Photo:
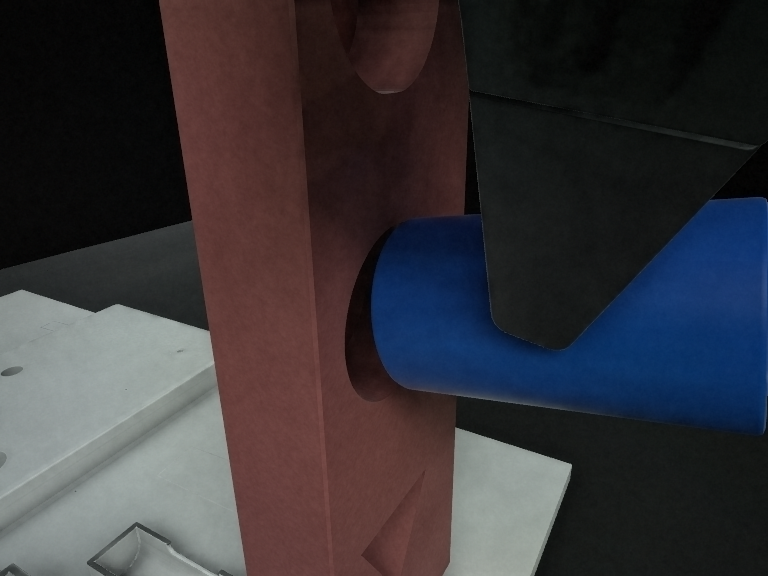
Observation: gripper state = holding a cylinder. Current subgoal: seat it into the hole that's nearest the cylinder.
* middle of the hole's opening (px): (394, 313)
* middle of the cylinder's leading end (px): (415, 303)
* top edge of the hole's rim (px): (415, 224)
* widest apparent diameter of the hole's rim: 183 px
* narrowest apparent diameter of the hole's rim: 81 px
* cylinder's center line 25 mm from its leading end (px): (540, 307)
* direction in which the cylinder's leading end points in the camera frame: [-0.84, -0.02, 0.55]
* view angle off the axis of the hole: 64°
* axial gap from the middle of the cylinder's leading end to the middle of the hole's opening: 4.1 mm
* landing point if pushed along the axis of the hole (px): (397, 299)
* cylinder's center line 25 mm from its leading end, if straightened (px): (540, 331)
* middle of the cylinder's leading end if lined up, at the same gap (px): (412, 317)
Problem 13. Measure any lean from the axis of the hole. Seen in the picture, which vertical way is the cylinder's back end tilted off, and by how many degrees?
Up, 9°
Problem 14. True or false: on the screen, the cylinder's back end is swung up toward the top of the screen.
True
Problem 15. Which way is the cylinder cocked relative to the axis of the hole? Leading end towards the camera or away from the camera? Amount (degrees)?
6° away
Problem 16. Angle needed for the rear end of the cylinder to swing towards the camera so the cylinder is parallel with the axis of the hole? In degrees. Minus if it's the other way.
-6
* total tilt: 11°
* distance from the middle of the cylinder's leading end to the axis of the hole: 2.8 mm
